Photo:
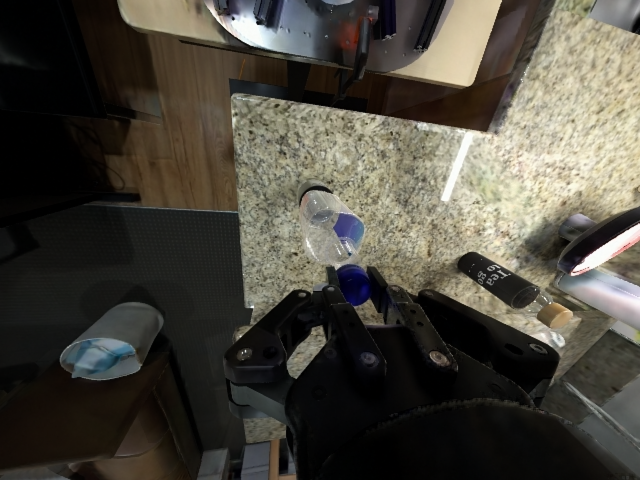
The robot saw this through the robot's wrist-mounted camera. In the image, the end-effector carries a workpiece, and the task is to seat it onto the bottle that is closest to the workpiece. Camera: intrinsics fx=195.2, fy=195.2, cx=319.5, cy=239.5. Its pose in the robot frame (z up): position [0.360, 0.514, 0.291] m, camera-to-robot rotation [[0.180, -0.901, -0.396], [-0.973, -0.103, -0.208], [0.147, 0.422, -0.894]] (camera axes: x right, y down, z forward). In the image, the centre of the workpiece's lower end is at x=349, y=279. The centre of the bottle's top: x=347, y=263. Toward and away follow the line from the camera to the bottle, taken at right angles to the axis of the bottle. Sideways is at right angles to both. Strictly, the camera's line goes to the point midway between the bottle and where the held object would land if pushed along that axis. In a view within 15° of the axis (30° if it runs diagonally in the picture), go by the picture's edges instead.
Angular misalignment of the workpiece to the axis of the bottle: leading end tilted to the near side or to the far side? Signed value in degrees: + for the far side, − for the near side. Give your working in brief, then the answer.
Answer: Leading end at x=349, y=279
20 mm back along its center line: x=354, y=292
If it were straight, that would be at x=357, y=295
The difference has a component of 3.1 px to the near side
At about 0.97 px/mm, that's 3.1 / 0.97 = 3.2 mm
Its back end leans asin(3.2 / 20) = 9° that way, so its leading end points to the far side
So: 9
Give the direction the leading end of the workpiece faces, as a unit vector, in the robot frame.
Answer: [-0.11, -0.13, -0.99]
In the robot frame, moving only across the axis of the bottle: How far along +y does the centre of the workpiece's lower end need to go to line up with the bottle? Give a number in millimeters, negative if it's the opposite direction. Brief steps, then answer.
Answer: Move right ≈ 3.9 mm, along [0.58, -0.81, 0.00]
Move to the far side ≈ -12.3 mm, along [-0.81, -0.58, 0.00]
y: 3.9 × -0.81 + -12.3 × -0.58 = 4.0 mm
So: 4.0
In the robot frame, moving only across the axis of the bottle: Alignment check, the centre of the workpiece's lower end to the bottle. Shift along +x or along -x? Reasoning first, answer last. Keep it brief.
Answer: Move right ≈ 3.9 mm, along [0.58, -0.81, 0.00]
Move to the far side ≈ -12.3 mm, along [-0.81, -0.58, 0.00]
x: 3.9 × 0.58 + -12.3 × -0.81 = 12.2 mm
So: +x
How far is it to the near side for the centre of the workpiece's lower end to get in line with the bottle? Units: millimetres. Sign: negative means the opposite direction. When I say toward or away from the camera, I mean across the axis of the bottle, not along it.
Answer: 12.3
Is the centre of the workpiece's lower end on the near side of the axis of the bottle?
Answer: No
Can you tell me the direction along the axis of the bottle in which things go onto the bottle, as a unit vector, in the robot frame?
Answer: [0.00, 0.00, -1.00]
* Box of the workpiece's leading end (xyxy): [332, 263, 367, 294]
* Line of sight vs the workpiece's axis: 31 deg
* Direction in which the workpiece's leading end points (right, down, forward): [-0.04, -0.31, 0.95]
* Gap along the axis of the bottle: 5.8 mm
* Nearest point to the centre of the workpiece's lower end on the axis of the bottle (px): x=348, y=267
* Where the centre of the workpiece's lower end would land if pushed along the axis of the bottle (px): x=347, y=275
